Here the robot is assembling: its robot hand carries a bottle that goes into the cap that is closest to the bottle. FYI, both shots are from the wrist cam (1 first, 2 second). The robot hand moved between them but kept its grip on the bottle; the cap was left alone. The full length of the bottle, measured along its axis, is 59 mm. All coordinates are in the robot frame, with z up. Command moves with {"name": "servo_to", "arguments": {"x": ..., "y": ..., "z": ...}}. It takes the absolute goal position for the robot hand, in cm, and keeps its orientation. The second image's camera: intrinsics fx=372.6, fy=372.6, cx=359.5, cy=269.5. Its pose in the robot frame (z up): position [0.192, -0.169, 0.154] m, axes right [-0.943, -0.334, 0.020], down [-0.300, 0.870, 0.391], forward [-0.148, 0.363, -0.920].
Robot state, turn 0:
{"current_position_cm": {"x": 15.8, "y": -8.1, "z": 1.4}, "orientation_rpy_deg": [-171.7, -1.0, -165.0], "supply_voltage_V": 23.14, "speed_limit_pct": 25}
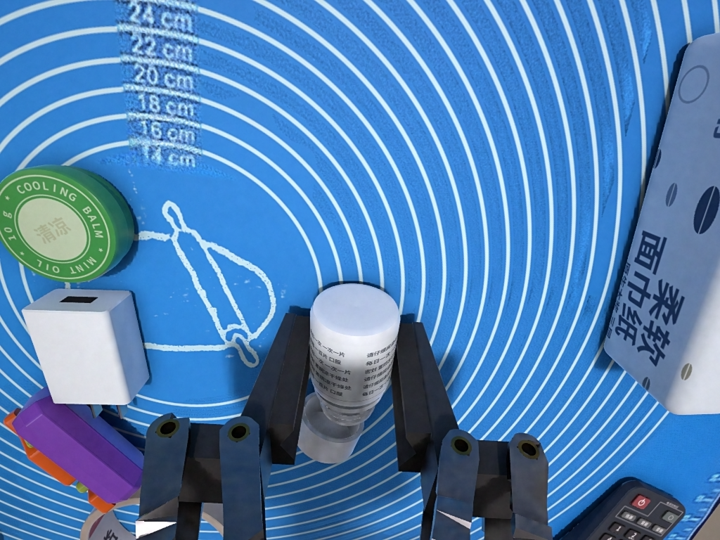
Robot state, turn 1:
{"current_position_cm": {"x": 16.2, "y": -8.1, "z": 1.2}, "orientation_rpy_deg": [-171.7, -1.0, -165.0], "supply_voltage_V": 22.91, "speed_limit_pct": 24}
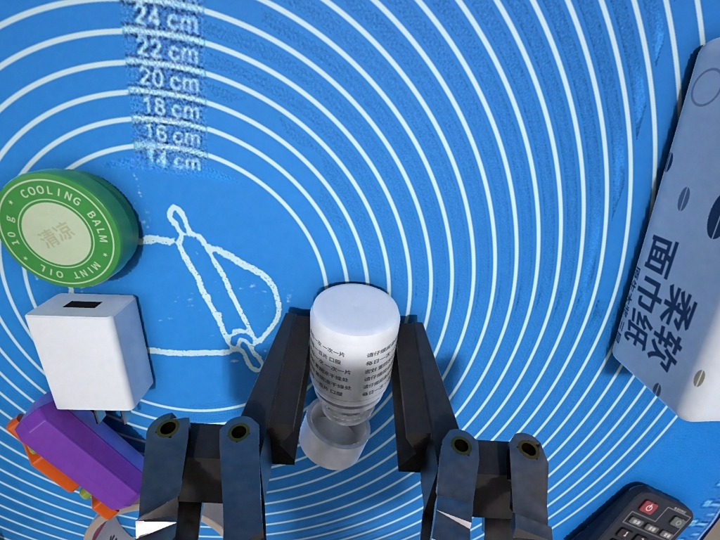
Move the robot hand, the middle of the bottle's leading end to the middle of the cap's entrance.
{"name": "servo_to", "arguments": {"x": 16.4, "y": -7.4, "z": 1.7}}

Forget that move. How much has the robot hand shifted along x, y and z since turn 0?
{"x": 0.4, "y": 0.0, "z": -0.2}

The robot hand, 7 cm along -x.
{"name": "servo_to", "arguments": {"x": 9.2, "y": -8.1, "z": 1.2}}
